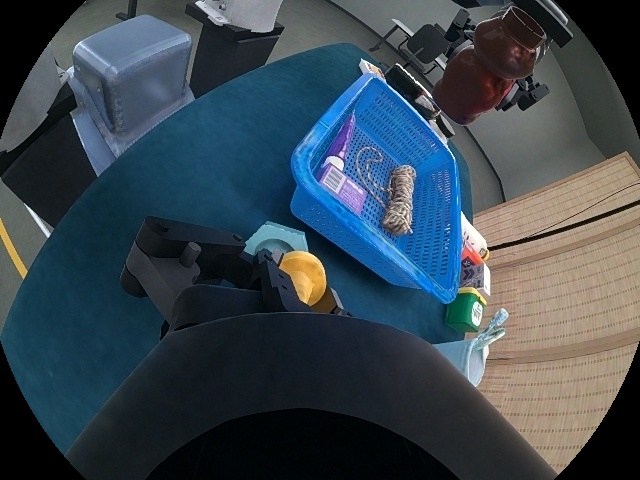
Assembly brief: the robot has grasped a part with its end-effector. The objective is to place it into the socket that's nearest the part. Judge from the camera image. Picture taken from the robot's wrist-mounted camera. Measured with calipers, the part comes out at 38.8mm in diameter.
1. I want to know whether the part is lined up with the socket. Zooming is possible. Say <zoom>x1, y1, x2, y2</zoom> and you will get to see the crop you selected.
<zoom>210, 160, 400, 350</zoom>
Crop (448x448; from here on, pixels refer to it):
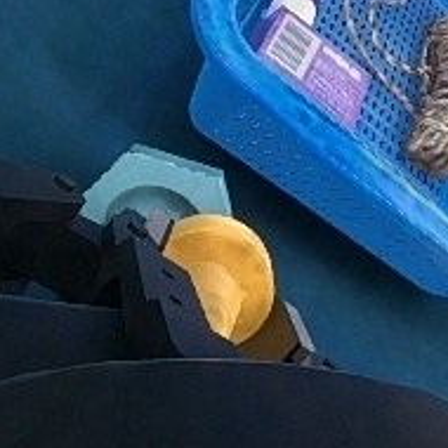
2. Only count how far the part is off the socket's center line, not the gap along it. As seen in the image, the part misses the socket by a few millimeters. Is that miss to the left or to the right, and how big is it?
To the right, 22 mm
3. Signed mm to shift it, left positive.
22 mm
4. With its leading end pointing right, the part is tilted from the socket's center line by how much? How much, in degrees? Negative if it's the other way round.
0
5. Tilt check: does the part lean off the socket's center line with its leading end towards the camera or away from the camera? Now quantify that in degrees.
1° away
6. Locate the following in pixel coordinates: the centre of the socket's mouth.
(151, 240)
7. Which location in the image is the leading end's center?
(209, 272)
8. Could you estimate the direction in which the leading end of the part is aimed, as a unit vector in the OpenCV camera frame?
[-0.03, -0.21, 0.98]
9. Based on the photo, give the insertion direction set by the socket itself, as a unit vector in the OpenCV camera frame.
[-0.02, -0.23, 0.97]
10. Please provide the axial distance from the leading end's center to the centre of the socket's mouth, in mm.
29
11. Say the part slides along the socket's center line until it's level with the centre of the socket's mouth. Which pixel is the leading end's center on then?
(214, 242)
